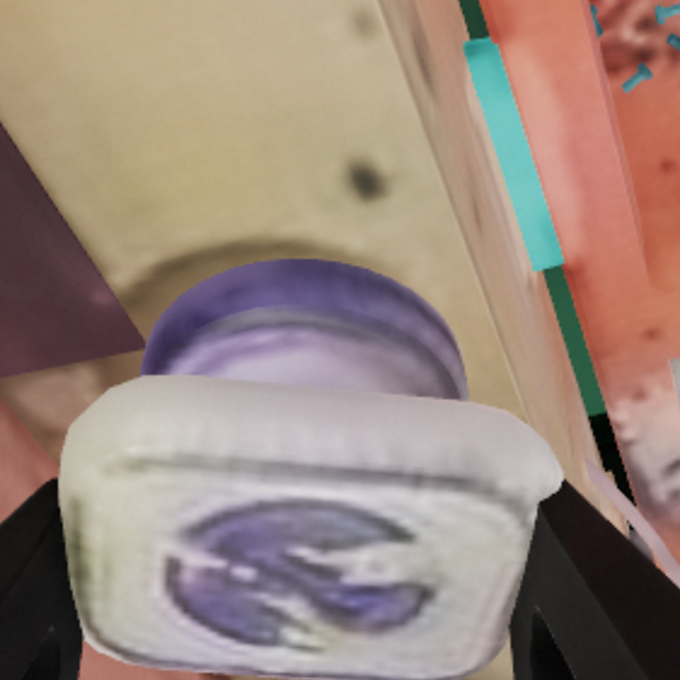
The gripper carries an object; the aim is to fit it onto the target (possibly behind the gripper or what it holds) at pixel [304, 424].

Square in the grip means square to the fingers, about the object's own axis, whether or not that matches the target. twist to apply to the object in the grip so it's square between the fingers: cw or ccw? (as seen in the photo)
ccw
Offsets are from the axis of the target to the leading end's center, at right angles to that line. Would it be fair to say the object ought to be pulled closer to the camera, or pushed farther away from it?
pulled
